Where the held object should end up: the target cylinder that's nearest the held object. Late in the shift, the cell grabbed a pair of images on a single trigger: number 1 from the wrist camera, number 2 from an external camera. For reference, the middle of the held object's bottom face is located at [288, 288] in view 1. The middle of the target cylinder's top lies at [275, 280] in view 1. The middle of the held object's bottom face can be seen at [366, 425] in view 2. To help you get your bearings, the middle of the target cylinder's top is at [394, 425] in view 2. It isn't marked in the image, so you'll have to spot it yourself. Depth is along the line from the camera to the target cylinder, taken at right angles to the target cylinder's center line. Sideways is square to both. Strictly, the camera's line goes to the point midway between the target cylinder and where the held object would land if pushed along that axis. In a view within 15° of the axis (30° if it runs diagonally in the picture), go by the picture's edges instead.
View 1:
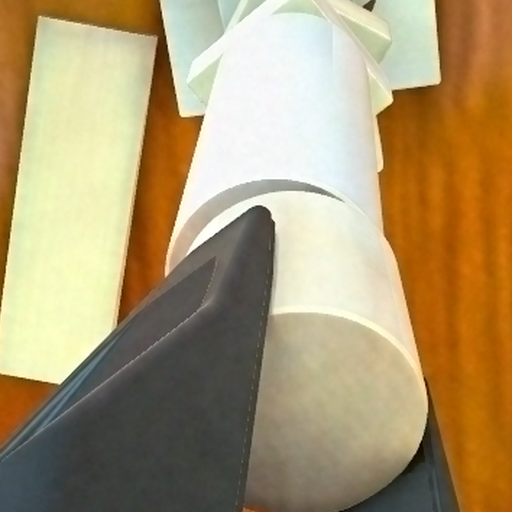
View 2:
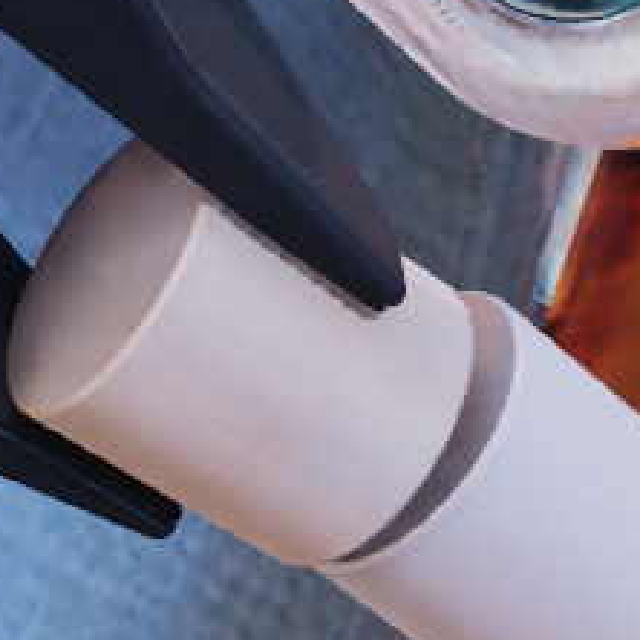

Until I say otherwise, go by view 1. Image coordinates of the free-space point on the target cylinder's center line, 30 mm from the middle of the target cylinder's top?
[267, 391]

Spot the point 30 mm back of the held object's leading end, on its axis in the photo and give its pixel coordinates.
[300, 417]

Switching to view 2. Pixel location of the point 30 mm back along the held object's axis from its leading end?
[106, 268]

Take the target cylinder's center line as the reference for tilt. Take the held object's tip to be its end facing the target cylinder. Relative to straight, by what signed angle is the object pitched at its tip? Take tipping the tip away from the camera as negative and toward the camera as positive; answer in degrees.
+1.7°

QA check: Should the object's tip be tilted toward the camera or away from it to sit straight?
The tip should be tilted 1.7° away from the camera.

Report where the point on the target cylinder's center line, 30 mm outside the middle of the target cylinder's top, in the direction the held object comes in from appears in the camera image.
[159, 246]

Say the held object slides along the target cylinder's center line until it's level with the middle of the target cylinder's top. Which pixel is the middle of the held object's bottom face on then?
[388, 442]

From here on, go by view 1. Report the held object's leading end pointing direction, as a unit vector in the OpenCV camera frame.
[0.00, -0.54, 0.84]

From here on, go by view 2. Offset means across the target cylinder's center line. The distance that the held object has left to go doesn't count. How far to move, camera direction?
1.0 mm away from the camera.

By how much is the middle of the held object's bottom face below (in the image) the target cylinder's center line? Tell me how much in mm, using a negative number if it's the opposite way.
1.6

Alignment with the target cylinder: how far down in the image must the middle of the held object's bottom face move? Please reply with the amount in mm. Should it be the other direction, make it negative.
-1.6

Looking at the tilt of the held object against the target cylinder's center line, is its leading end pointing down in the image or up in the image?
Up

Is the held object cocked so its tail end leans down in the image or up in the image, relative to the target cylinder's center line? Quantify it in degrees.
Down, 5.1 deg

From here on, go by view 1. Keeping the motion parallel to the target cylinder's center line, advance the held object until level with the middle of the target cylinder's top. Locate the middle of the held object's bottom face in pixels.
[289, 279]
